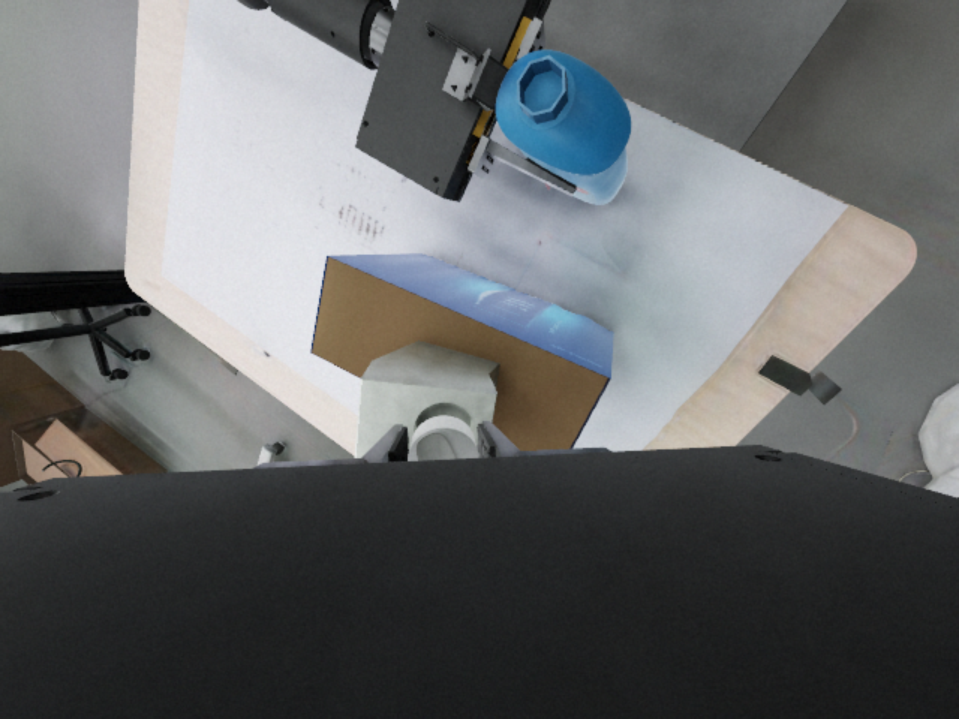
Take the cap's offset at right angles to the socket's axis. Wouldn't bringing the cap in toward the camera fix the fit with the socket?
No
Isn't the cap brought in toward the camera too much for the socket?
Yes
